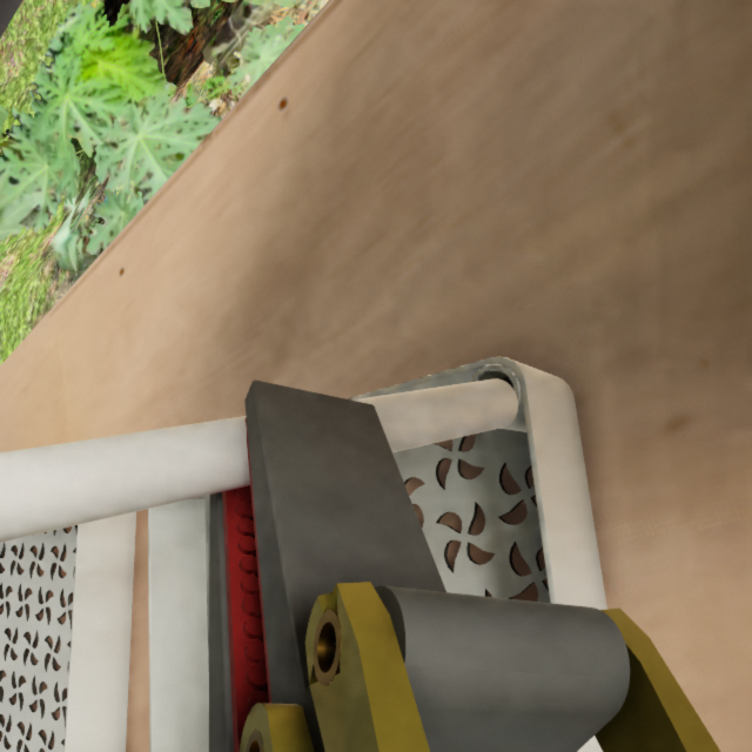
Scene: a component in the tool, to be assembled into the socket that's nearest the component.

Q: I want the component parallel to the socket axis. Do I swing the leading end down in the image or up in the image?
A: down
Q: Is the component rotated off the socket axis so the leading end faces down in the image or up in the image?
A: up
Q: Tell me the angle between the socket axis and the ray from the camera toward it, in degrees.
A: 33°
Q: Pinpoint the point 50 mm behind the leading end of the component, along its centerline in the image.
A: (347, 431)
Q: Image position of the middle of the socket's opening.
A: (491, 394)
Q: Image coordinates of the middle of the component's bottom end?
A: (498, 403)
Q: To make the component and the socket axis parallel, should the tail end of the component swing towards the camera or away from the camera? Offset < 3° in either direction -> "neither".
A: neither
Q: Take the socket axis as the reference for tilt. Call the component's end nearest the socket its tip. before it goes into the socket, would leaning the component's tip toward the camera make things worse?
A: yes
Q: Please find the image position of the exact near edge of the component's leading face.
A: (518, 407)
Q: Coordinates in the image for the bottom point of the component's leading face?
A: (496, 427)
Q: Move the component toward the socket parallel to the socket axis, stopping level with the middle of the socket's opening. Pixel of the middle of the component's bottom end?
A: (503, 404)
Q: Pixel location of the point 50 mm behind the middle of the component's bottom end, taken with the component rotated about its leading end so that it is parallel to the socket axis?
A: (361, 375)
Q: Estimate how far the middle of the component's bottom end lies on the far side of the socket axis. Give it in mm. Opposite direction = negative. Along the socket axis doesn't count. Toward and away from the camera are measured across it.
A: -4
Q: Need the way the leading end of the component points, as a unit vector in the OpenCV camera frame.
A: [0.72, -0.09, 0.69]
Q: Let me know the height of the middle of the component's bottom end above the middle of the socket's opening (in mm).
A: 2 mm
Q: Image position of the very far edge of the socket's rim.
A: (471, 390)
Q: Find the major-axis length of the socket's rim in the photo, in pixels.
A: 49 px
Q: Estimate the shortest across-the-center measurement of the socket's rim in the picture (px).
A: 41 px
